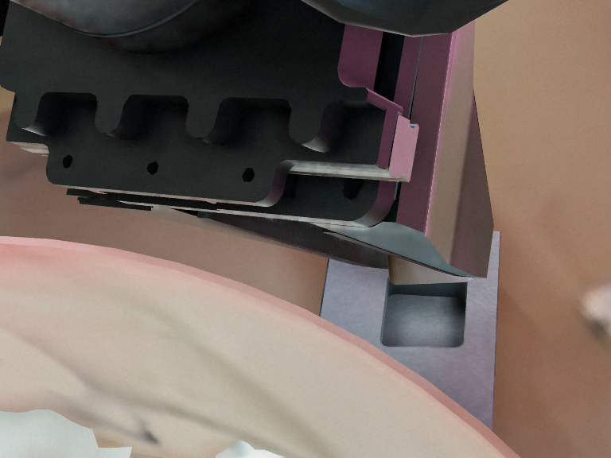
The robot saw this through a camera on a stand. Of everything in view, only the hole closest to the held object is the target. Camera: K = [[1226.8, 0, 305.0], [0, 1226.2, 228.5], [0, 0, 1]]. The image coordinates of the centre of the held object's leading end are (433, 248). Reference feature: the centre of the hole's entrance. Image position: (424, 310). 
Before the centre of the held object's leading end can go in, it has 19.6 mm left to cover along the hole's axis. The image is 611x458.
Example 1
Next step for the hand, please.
Tilt the held object's upper end 4° right, pivoting on its bottom. Shift the held object 1.5 mm left and 3.6 mm closer to the camera. Then slide it straight in.
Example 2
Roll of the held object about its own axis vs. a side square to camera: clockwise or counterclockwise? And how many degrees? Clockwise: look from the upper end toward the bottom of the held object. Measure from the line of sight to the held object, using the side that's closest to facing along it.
6° clockwise
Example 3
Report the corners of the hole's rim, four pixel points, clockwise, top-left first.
(387, 270), (467, 276), (463, 352), (379, 345)
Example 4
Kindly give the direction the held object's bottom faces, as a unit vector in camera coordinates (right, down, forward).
[0.12, 0.66, 0.74]
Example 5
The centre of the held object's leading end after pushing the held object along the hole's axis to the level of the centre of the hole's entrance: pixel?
(430, 299)
